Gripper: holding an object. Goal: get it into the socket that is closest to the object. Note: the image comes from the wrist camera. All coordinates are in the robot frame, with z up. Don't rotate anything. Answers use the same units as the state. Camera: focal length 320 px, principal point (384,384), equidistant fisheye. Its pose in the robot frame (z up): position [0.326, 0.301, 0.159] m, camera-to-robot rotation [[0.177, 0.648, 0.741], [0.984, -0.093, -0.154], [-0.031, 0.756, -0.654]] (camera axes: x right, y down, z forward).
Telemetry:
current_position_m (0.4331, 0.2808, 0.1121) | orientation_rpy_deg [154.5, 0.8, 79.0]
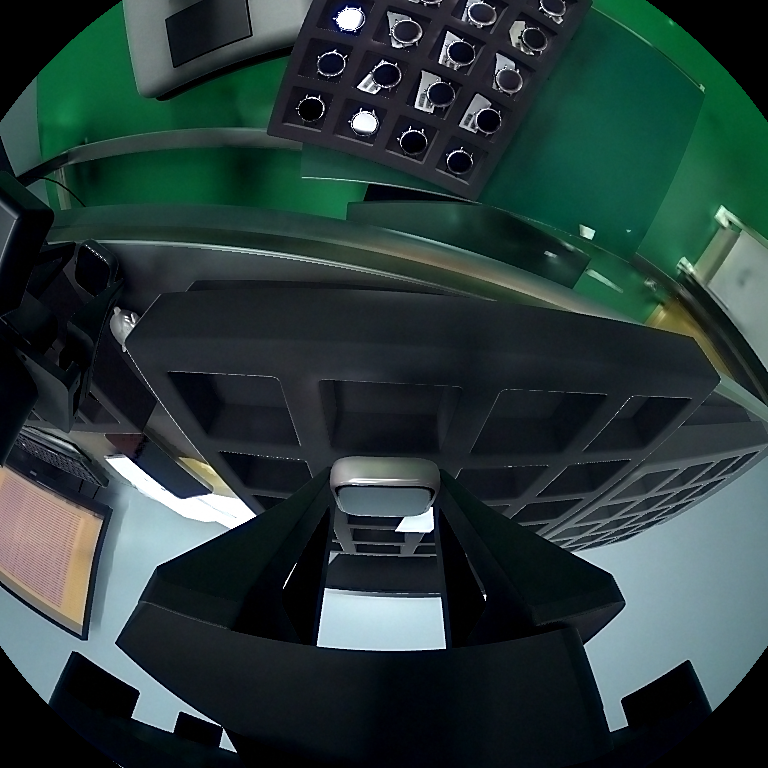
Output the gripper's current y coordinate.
0.2808 m
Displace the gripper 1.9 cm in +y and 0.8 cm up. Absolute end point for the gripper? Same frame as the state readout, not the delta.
(0.4331, 0.2998, 0.1201)
